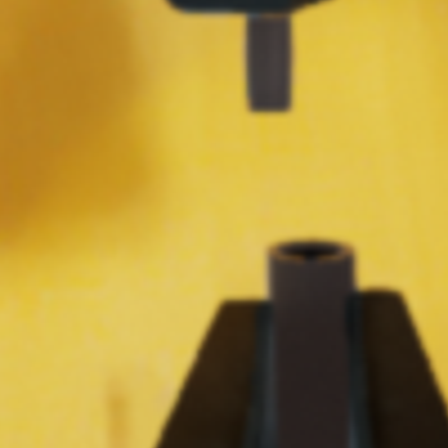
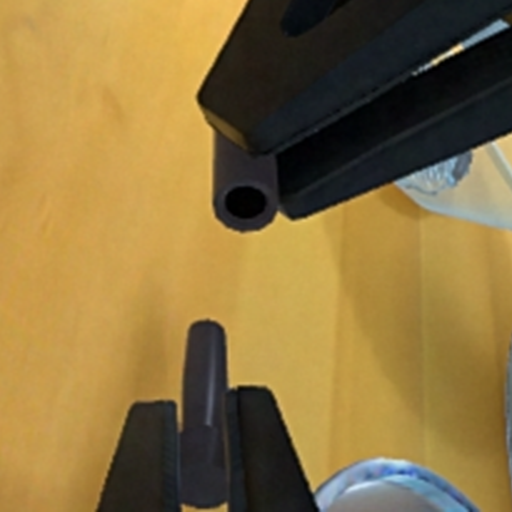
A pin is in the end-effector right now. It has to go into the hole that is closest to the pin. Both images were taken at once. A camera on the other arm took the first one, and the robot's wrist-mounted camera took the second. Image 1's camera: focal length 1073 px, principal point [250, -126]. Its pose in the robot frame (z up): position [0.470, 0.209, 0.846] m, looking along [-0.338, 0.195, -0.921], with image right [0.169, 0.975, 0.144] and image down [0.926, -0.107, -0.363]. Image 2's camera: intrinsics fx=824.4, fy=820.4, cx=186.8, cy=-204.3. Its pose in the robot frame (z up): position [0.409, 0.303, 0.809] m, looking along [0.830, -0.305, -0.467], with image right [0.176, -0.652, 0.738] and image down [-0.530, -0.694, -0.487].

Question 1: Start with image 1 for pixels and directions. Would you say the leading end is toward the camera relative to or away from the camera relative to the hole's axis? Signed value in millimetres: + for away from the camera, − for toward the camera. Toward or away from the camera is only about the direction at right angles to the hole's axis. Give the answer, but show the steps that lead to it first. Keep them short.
Image 1: leading end at [269, 110], hole at [310, 249]
Image 2: leading end at [206, 333], hole at [245, 206]
Let g be the gap along the axis, d the offset away from image 1's camera, and s the offset to the right in image 1
s ≈ -3.8 mm
In image 1 it looks 13.6 mm out along the axis: 0.97 g + 0.23 d = 13.6
In image 2 it looks -4.9 mm across the axis (right is positive): -0.9 d - 0.43 s = -4.9
Solving: g = 12.3 mm, d = 7.3 mm
=> 7.3

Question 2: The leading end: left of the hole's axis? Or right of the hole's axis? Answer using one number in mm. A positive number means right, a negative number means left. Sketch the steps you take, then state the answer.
Leading end at [269, 110], hole at [310, 249]
Gap along the axis ≈ 12.3 mm
Pushed straight in, it lands at [272, 232]
Its miss has a component of 38.3 px left
Scale that way ≈ 10.17 px/mm
Offset = 38.3 / 10.17 = 3.8 mm
=> -3.8

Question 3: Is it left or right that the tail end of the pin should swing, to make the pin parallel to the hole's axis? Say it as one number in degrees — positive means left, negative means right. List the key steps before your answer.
Leading end at [269, 110]
10 mm back along its center line: [268, 12]
If it were straight, that would be at [268, 12]
The difference has a component of 0.2 px left
At about 9.62 px/mm, that's 0.2 / 9.62 = 0.0 mm
Its tail end leans asin(0.0 / 10) = 0° that way
=> 0
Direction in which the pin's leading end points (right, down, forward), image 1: [0.02, 0.99, -0.11]
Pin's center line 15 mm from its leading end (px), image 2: [202, 475]
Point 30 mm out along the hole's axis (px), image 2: [252, 458]
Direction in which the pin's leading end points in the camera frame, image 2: [0.05, -0.31, 0.95]
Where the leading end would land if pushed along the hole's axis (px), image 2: [208, 246]
